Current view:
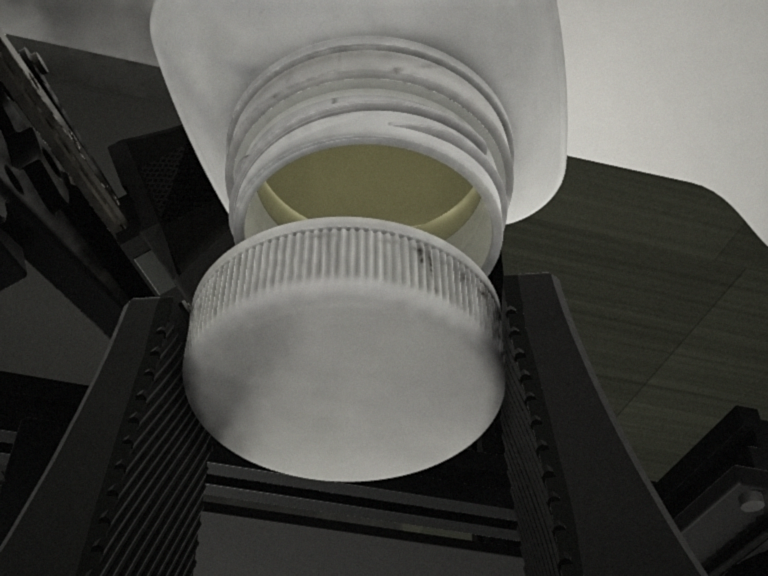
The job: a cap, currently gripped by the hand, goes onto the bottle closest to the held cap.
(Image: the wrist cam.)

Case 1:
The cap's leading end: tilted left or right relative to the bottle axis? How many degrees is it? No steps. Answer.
Left, 1 degree
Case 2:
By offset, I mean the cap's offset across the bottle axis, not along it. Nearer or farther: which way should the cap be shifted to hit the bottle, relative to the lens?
Nearer
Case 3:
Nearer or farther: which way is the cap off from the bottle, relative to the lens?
Farther
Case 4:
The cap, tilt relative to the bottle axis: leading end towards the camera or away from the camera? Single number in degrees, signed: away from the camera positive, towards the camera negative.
2
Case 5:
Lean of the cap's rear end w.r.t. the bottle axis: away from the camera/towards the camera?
Towards
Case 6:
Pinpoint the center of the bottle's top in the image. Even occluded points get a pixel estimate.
(368, 241)
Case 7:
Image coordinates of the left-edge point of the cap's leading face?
(192, 325)
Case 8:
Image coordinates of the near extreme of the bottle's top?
(373, 134)
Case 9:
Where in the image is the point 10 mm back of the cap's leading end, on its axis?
(345, 391)
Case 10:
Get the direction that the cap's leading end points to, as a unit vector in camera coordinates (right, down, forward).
[-0.01, -0.73, 0.68]
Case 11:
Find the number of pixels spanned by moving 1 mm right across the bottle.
7.6
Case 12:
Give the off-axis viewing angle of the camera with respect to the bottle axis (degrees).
46 degrees
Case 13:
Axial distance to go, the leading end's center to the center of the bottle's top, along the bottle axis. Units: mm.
9.6 mm
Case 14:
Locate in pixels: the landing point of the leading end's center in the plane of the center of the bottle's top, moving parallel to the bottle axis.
(349, 274)
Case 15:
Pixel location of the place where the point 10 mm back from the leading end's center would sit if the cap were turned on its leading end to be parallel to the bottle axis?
(344, 392)
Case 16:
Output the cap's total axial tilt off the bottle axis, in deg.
2 degrees
